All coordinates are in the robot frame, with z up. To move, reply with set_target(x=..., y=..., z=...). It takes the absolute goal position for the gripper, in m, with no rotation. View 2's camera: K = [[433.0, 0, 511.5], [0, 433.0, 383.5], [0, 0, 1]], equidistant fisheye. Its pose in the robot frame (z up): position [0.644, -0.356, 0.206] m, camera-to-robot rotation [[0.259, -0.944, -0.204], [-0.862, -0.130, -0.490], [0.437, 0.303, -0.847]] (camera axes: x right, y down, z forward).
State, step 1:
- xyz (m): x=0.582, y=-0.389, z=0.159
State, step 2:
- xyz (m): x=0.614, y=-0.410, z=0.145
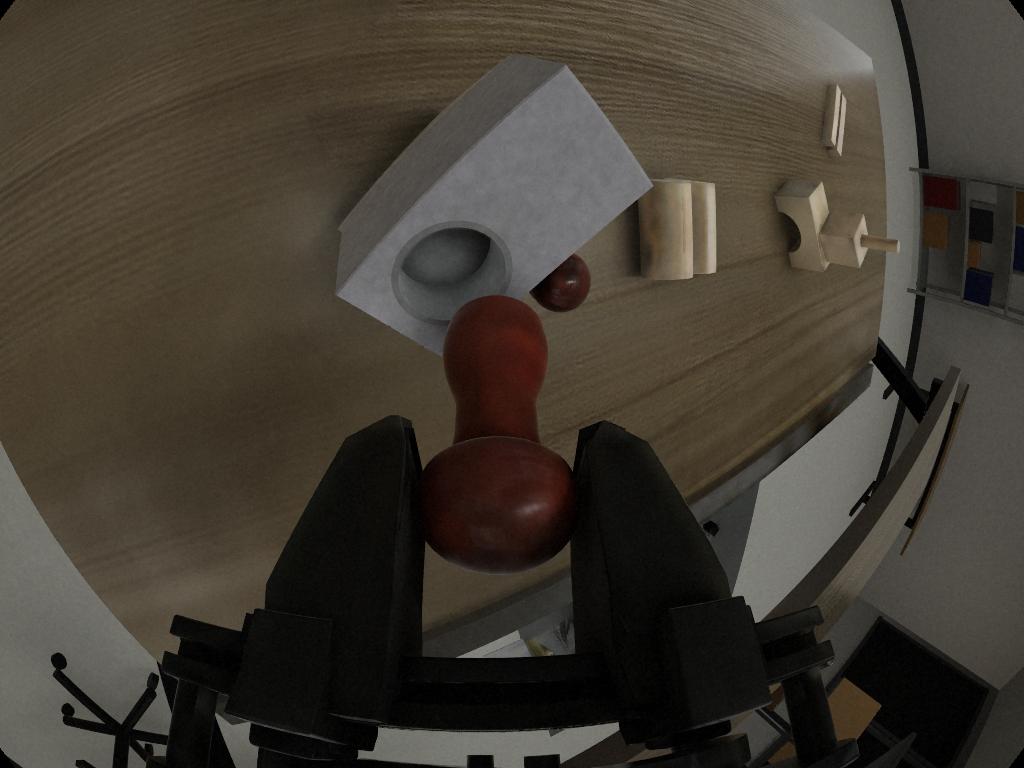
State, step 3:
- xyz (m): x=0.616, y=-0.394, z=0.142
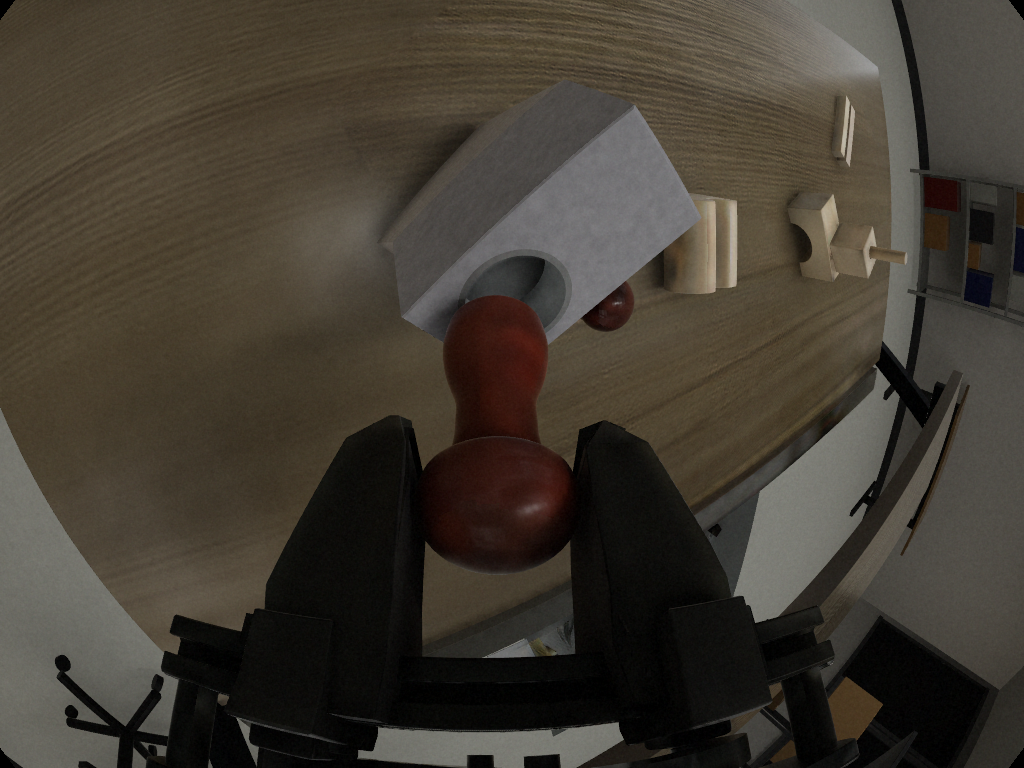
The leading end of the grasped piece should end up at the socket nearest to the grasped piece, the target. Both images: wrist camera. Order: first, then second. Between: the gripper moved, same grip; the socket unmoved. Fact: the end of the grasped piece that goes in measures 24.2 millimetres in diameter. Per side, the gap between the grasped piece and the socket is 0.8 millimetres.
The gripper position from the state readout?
x=0.616, y=-0.394, z=0.142
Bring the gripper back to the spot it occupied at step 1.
set_target(x=0.582, y=-0.389, z=0.159)
